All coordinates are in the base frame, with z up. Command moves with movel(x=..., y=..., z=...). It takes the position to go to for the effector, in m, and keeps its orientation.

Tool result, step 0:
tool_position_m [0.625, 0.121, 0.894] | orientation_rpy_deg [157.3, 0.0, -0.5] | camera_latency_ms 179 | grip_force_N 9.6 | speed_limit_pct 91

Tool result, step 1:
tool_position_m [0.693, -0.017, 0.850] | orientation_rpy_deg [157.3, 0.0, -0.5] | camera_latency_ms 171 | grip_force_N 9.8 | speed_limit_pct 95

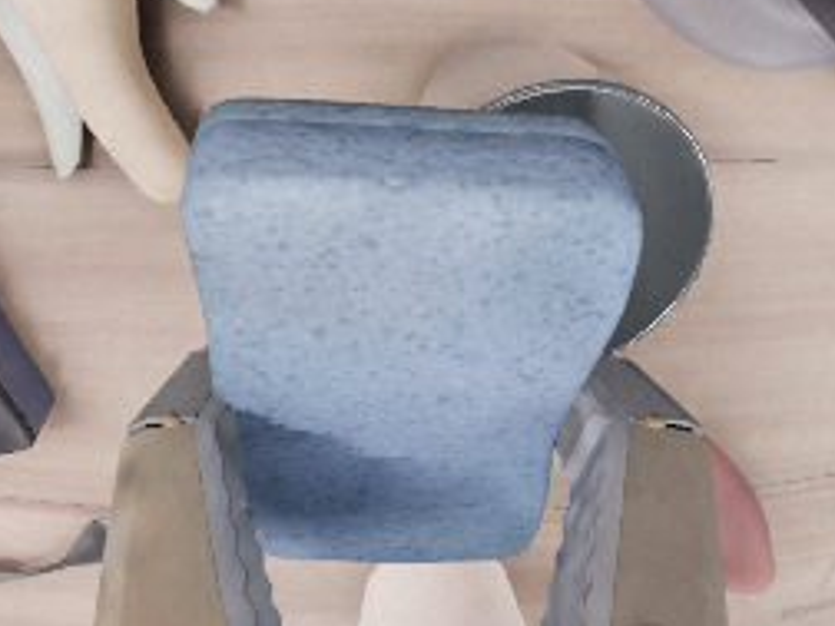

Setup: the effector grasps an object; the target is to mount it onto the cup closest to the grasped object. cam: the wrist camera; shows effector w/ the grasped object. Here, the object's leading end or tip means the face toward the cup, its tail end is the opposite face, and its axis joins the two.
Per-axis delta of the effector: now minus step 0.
[0.068, -0.138, -0.044]
